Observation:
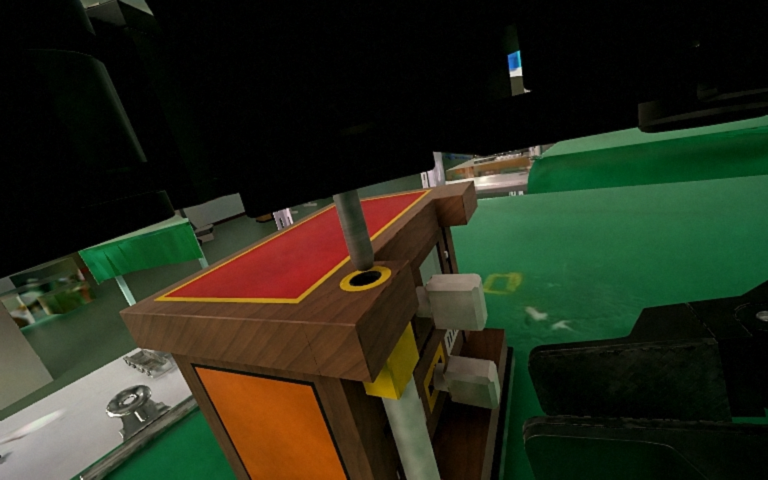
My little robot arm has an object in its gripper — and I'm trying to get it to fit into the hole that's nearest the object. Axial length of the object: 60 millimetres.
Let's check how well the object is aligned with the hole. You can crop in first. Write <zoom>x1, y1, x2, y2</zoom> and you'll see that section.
<zoom>310, 170, 460, 320</zoom>
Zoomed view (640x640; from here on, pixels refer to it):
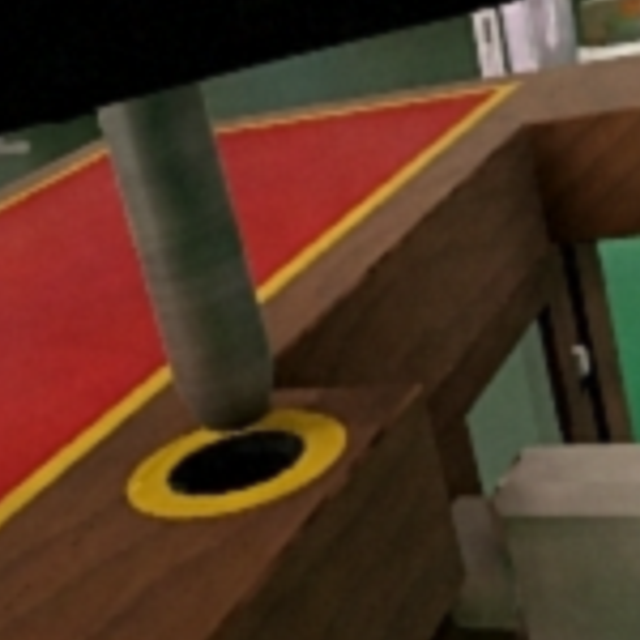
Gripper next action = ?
Move the object 0.7 mm left and 3.1 mm toward the camera. Then guide it straight in.
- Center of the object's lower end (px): (237, 420)
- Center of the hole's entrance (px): (236, 460)
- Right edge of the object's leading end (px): (277, 409)
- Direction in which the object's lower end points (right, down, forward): [0.23, 0.93, 0.28]
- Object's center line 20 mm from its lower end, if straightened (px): (145, 96)
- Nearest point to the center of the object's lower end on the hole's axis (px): (231, 443)
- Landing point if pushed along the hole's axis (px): (242, 437)
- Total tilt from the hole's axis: 1°
